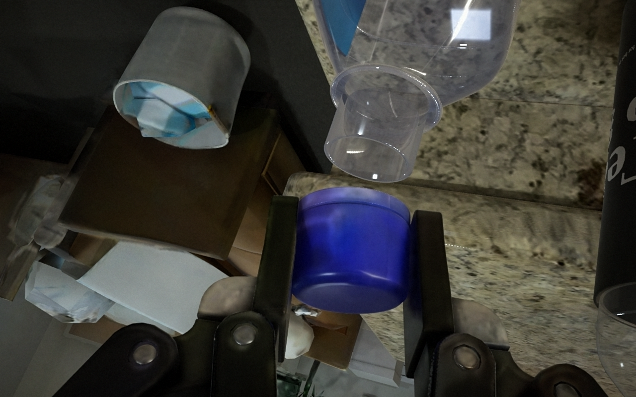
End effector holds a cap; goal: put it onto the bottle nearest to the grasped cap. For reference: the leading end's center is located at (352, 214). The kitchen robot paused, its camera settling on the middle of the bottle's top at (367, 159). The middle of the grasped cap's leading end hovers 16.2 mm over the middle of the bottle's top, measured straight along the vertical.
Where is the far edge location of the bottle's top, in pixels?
(361, 178)
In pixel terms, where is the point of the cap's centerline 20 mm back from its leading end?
(348, 286)
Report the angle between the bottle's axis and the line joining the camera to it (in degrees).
62°
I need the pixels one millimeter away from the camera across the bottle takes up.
1.7
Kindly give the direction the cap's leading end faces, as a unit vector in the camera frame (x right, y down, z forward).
[0.08, -0.88, 0.47]
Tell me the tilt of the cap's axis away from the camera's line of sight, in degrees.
63°
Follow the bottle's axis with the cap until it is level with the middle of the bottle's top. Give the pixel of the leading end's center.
(368, 162)
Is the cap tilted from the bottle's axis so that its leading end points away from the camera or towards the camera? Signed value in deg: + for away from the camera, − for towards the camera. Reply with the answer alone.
5
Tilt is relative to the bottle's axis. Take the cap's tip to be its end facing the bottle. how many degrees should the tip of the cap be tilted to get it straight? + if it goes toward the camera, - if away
+5°
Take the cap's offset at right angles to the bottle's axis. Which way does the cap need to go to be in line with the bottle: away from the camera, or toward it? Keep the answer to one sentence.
It needs to go toward the camera.
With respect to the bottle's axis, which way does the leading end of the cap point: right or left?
Left
